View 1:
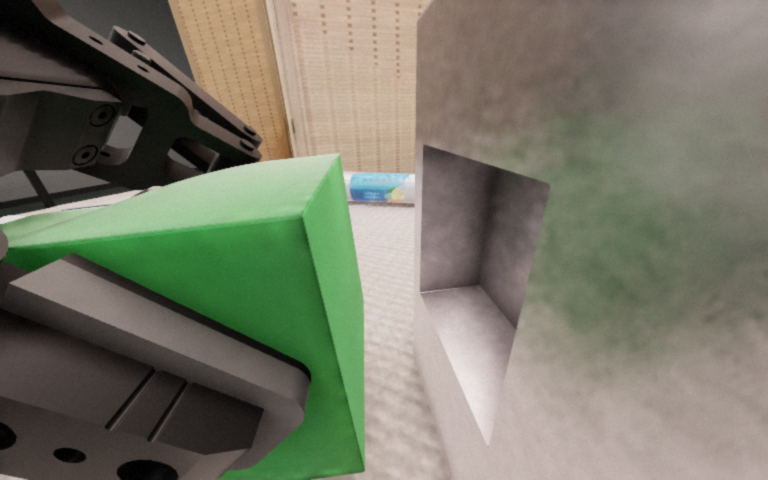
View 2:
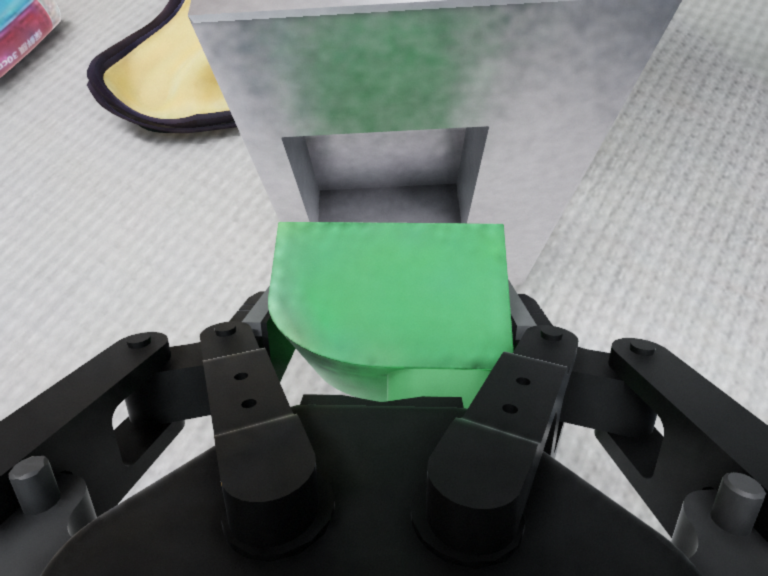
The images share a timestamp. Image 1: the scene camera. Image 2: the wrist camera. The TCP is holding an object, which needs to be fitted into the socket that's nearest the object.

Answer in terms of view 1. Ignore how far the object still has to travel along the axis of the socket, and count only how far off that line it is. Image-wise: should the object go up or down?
Up
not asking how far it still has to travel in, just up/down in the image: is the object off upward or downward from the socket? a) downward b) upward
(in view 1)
a
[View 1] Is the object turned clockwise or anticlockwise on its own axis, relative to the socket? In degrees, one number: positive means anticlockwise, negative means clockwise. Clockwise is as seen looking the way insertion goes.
0
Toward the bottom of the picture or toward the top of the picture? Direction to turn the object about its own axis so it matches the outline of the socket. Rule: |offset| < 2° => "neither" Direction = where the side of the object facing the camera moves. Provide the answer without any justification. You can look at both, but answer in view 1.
neither
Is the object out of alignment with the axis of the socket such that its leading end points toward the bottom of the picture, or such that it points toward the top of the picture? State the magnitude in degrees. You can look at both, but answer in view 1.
Up, 1°
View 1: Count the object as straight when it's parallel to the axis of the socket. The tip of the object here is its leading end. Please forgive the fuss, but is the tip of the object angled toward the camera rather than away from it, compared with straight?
Yes
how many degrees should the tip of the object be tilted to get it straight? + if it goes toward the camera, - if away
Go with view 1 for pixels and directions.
-5°
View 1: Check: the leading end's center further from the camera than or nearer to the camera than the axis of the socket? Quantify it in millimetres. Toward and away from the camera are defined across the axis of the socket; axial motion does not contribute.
Further, 0.3 mm
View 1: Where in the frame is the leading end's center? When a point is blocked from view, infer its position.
(350, 282)
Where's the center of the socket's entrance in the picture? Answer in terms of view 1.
(449, 267)
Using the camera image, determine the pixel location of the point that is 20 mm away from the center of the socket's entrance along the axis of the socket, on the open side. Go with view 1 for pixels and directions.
(383, 274)
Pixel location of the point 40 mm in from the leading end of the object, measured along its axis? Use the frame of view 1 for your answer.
(209, 299)
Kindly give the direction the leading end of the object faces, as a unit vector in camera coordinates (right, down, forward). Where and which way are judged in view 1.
[0.99, -0.12, 0.03]
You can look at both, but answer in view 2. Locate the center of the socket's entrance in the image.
(387, 196)
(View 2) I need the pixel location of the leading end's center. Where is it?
(392, 269)
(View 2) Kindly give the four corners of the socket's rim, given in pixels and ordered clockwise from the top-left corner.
(280, 137), (489, 126), (463, 237), (317, 244)
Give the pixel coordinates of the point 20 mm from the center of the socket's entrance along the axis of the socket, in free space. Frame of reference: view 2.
(390, 243)
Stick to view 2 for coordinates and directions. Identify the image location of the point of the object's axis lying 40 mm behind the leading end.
(388, 387)
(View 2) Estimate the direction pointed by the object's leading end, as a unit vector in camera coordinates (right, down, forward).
[0.03, -0.93, 0.37]
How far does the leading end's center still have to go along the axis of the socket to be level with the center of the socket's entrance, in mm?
29.7 mm
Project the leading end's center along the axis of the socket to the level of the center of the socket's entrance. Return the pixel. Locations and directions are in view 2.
(388, 197)
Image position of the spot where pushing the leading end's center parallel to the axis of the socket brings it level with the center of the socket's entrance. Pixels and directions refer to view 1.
(449, 270)
